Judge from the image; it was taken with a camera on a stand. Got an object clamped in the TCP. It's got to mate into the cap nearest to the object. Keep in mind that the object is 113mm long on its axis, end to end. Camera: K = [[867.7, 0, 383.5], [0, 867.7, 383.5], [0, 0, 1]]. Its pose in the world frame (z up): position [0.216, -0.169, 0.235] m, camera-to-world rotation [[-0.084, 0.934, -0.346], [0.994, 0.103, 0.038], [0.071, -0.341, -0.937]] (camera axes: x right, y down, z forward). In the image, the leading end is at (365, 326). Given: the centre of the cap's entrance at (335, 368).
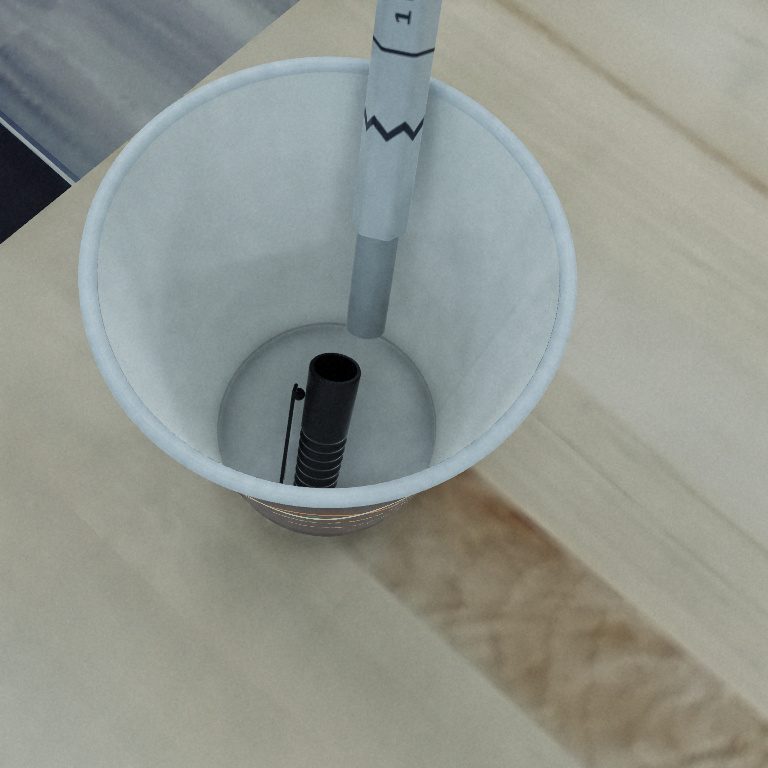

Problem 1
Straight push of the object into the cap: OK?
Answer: Not yet. Tilt the object's rear end 3° to the right and 4° further from the camera, pivoting on its leading end. Shift the object 5.1 mm to the left and 2.3 mm nearer to the camera. Then guide it straight in.
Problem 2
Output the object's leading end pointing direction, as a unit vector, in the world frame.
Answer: [0.47, -0.02, -0.88]
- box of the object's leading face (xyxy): [346, 314, 385, 339]
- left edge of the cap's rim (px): (313, 363)
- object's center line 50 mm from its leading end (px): (393, 121)
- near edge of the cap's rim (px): (332, 381)
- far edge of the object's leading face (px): (367, 314)
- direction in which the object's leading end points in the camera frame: [-0.12, 0.74, 0.66]
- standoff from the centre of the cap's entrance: 11.4 mm
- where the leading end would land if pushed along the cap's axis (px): (357, 366)
